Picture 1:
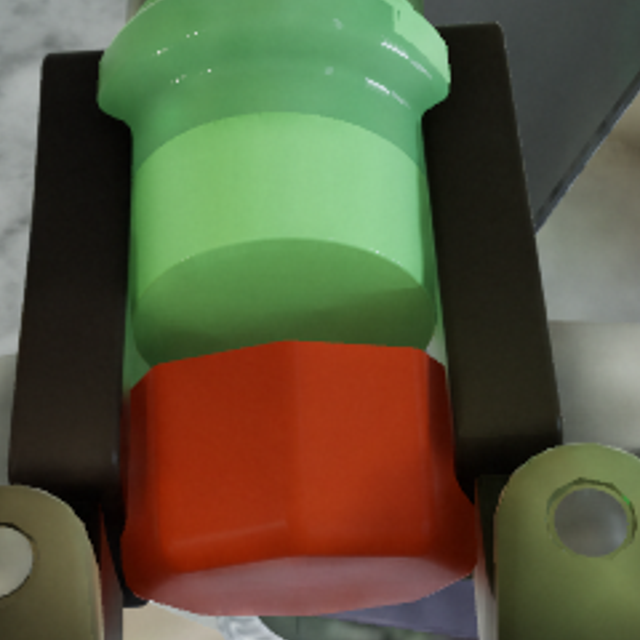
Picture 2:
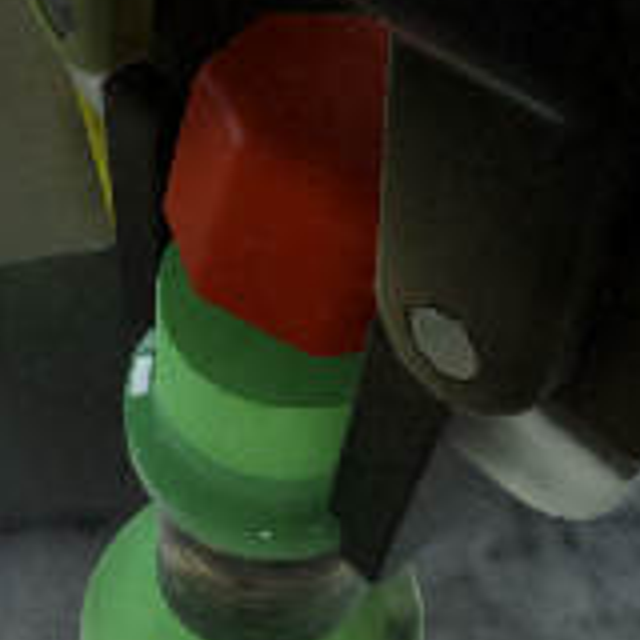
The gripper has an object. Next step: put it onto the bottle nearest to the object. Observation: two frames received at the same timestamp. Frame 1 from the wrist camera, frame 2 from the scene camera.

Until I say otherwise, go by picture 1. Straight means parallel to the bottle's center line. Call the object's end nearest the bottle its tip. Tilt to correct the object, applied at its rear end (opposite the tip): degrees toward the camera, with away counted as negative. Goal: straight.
16°
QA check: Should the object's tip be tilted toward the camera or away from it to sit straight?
The tip should be tilted 16° away from the camera.
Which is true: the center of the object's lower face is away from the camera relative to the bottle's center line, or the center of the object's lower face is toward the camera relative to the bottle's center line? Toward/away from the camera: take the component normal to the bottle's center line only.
away
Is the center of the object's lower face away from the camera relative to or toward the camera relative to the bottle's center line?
away
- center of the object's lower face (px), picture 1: [292, 391]
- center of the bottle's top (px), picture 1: [283, 328]
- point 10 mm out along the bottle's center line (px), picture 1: [286, 454]
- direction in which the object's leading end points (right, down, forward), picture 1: [-0.07, -0.88, 0.47]
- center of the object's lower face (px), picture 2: [321, 238]
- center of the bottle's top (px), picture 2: [298, 286]
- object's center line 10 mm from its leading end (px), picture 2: [358, 132]
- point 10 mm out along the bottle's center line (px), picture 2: [307, 204]
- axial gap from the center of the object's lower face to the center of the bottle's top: 3.7 mm
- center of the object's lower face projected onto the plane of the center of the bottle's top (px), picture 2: [318, 266]
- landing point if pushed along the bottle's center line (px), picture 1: [291, 347]
